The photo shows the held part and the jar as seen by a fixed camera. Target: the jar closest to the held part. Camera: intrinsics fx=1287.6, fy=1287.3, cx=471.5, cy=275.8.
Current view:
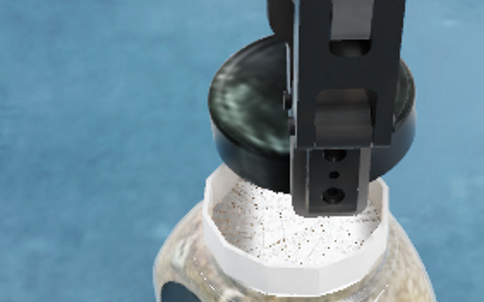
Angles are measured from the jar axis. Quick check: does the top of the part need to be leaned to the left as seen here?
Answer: No.
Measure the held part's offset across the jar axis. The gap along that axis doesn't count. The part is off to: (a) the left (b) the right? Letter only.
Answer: b
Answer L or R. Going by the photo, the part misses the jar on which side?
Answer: R
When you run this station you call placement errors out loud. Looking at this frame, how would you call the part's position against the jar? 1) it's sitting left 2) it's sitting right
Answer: 2
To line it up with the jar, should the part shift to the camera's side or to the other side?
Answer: the camera's side
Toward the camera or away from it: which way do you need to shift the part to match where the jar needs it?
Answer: Toward
